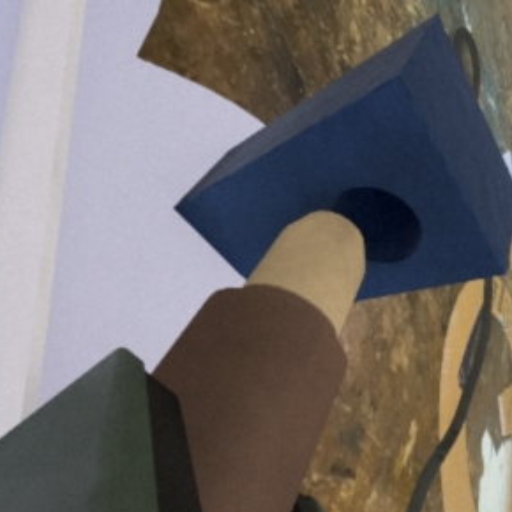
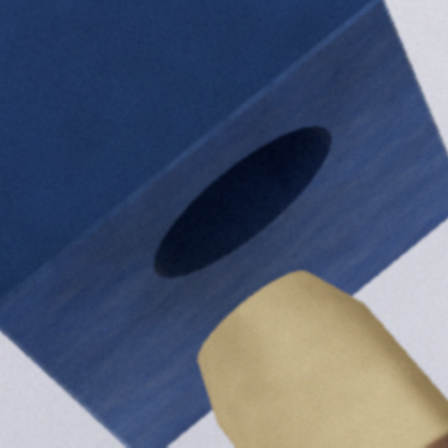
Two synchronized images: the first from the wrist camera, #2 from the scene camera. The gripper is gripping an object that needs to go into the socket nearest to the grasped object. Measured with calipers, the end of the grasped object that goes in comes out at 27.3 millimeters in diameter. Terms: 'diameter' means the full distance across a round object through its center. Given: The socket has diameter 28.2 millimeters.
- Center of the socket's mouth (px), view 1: (373, 228)
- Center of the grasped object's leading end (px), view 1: (333, 235)
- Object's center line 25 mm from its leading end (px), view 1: (295, 305)
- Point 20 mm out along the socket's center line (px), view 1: (350, 277)
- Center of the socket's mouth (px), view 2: (243, 202)
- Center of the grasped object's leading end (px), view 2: (249, 312)
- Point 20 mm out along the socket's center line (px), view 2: (340, 321)
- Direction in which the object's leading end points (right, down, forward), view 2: [-0.61, -0.71, 0.35]
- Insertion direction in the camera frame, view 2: [-0.60, -0.71, 0.36]
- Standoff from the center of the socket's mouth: 10 mm
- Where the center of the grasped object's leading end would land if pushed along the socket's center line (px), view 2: (199, 250)
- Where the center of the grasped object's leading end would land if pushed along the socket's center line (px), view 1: (347, 211)

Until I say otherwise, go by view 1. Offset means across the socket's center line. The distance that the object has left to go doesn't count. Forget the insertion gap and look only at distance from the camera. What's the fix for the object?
Move it away from the camera.

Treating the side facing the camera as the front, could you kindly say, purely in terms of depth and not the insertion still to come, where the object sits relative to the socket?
In front of it

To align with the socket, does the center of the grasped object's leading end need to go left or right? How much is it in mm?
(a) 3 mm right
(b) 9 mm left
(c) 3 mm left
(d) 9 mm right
d

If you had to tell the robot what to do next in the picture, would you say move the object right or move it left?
I'd say move it right.

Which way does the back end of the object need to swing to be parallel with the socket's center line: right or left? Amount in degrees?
0.2° right

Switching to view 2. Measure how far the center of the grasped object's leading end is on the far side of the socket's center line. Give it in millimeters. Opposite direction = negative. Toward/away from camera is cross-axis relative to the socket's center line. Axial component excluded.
4

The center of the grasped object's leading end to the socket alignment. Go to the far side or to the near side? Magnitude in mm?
4 mm to the near side
